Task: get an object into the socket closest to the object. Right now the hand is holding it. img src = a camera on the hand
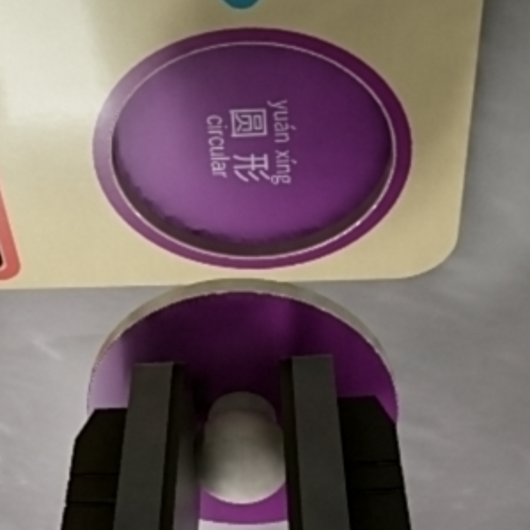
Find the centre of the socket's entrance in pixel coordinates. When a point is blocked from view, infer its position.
x=251, y=160
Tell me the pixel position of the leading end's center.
x=242, y=401
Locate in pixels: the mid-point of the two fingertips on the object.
x=238, y=448
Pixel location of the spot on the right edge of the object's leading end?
x=396, y=404
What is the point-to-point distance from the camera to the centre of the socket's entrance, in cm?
18.7 cm
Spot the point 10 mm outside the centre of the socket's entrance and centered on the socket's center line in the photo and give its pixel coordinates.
x=251, y=204
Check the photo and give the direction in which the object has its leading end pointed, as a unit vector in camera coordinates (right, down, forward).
[0.03, -0.58, 0.81]
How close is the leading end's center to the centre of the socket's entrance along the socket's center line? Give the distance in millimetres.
38.9 mm
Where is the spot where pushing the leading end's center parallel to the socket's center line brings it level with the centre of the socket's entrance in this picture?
x=245, y=206
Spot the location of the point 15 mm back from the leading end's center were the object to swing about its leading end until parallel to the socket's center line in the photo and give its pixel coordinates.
x=241, y=494
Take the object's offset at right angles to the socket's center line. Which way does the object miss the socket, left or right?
left
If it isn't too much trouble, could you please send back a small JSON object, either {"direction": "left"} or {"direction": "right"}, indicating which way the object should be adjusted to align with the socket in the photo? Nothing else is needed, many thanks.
{"direction": "right"}
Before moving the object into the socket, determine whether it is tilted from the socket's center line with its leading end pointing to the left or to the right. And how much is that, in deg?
right, 1°
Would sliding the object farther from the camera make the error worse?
Yes
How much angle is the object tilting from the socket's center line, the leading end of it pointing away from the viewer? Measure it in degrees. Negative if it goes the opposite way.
+11
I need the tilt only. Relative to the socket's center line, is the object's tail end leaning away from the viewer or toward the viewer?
toward
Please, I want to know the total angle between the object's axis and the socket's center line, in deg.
11°
